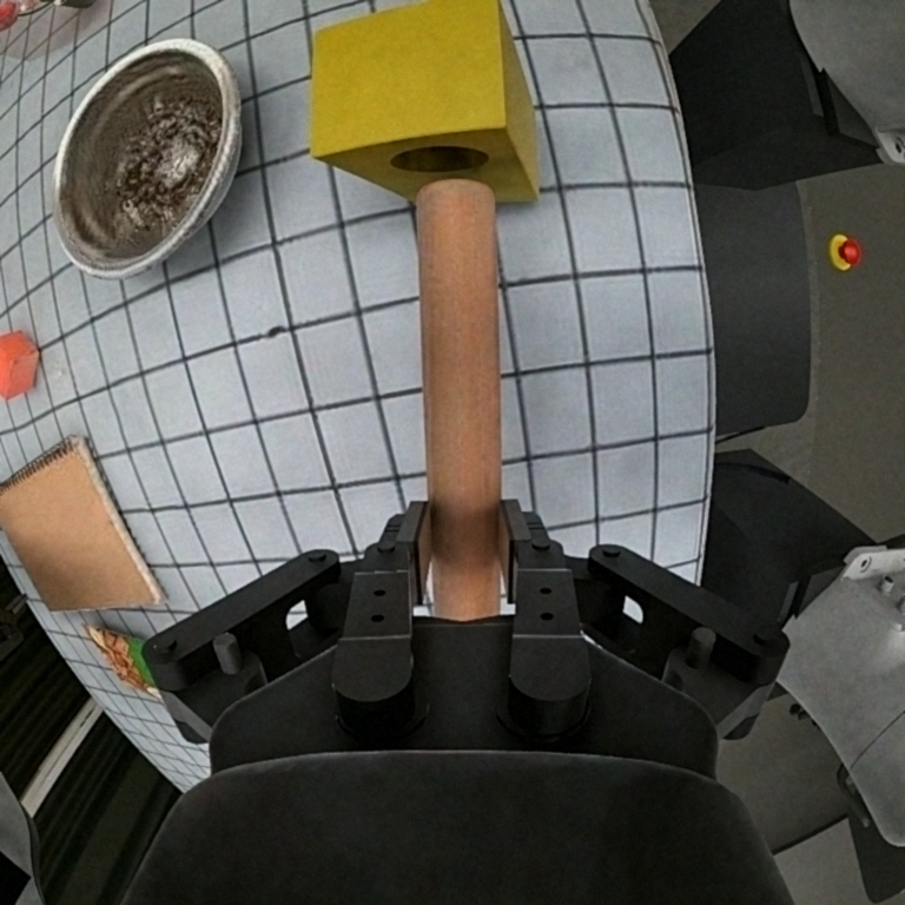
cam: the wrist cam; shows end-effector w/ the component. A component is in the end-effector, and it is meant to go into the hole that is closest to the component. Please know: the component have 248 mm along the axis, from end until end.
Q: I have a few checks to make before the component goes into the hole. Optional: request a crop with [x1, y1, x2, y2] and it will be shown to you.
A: [250, 80, 640, 470]
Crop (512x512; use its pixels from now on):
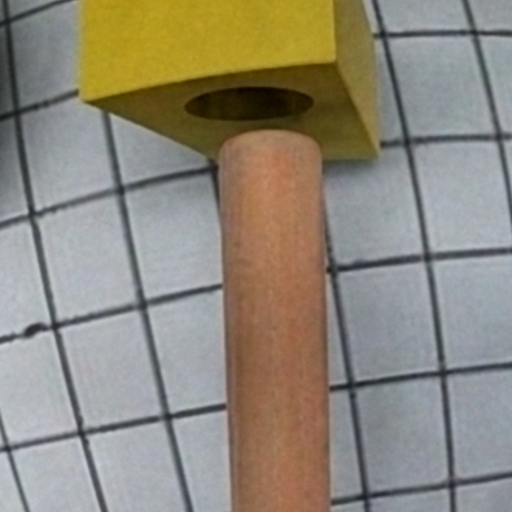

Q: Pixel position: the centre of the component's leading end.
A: (268, 142)

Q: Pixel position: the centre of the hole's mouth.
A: (248, 105)

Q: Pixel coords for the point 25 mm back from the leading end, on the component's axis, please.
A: (271, 228)

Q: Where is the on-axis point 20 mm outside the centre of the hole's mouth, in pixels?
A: (251, 178)

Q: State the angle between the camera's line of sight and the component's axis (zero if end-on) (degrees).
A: 68

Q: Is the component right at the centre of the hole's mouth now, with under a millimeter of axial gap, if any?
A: No

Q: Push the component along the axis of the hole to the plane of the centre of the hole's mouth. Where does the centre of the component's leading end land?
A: (267, 115)

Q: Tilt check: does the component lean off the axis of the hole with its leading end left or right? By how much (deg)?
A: 0°

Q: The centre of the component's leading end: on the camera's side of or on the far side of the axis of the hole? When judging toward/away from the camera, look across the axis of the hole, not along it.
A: Far side

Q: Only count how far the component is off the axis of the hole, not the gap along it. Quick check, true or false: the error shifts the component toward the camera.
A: False

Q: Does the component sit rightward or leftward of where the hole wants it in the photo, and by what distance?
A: Rightward, 5 mm

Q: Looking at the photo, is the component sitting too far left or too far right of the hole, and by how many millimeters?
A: Too far right, 5 mm

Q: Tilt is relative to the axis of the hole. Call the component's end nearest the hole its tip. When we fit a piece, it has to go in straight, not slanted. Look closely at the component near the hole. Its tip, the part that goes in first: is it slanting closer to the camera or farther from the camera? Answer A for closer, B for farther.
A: B

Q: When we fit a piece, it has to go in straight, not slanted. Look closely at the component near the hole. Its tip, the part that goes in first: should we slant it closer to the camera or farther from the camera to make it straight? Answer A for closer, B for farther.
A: A

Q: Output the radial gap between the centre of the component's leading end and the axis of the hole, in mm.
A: 12
